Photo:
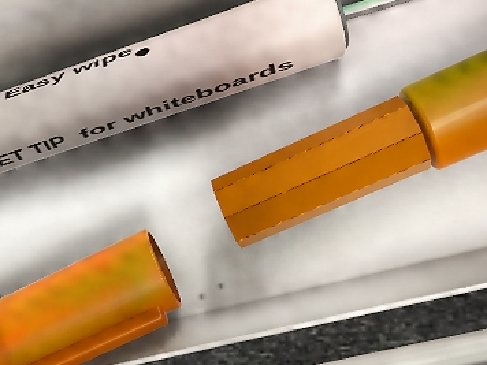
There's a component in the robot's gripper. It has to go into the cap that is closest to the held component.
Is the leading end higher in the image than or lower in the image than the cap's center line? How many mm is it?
4.2 mm higher

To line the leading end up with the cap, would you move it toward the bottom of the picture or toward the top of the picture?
down

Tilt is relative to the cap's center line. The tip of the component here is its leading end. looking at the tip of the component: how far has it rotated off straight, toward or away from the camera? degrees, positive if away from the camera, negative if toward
+6°

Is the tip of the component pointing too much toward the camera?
No

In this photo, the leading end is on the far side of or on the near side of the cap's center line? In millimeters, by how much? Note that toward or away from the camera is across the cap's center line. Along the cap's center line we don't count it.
Can't tell exactly from this view: probably between 8.0 mm to the near side and 4.0 mm to the far side. A closer look or another angle would help.
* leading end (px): (226, 214)
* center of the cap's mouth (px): (164, 267)
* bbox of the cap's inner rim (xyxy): [147, 231, 180, 303]
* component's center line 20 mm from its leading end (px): (329, 169)
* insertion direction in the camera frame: [-0.90, 0.42, 0.12]
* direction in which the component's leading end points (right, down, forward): [-0.89, 0.40, 0.23]
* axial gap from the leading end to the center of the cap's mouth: 14.7 mm
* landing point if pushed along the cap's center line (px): (154, 246)
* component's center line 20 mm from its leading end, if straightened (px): (327, 168)
